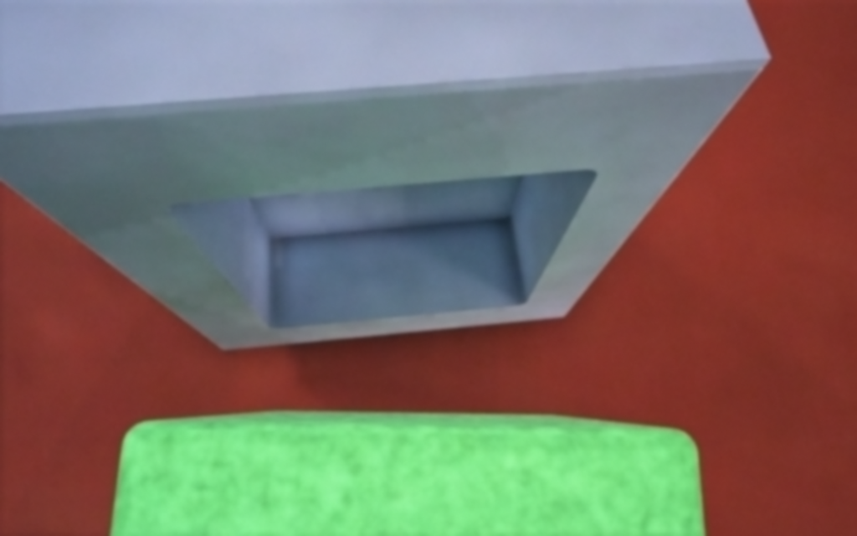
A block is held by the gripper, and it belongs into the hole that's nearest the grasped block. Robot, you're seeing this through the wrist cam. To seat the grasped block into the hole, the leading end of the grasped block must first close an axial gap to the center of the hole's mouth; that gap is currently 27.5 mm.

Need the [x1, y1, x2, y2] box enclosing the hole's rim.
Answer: [161, 168, 601, 329]
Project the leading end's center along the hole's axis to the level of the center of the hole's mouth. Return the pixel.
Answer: [398, 246]
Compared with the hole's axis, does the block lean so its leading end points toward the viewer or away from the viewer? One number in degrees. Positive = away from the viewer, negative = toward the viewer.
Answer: -9
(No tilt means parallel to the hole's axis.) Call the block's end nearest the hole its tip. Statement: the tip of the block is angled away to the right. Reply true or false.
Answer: true
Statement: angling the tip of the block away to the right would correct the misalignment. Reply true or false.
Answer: false
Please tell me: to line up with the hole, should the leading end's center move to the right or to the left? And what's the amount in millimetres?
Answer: Left, 1 mm
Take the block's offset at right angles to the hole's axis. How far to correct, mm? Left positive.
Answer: 1 mm
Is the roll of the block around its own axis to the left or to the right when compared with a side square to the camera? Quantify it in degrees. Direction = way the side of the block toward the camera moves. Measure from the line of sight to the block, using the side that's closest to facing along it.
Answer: 0°
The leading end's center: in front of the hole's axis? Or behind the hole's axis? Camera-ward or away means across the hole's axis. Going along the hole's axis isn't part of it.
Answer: In front
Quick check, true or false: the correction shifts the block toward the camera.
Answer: False
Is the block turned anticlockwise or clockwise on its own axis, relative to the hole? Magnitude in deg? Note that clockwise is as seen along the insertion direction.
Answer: 0°
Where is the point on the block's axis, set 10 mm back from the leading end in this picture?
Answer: [412, 490]
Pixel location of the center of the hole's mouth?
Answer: [394, 268]
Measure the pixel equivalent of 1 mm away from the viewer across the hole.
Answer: 2.1
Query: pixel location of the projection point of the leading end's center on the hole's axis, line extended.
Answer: [408, 425]
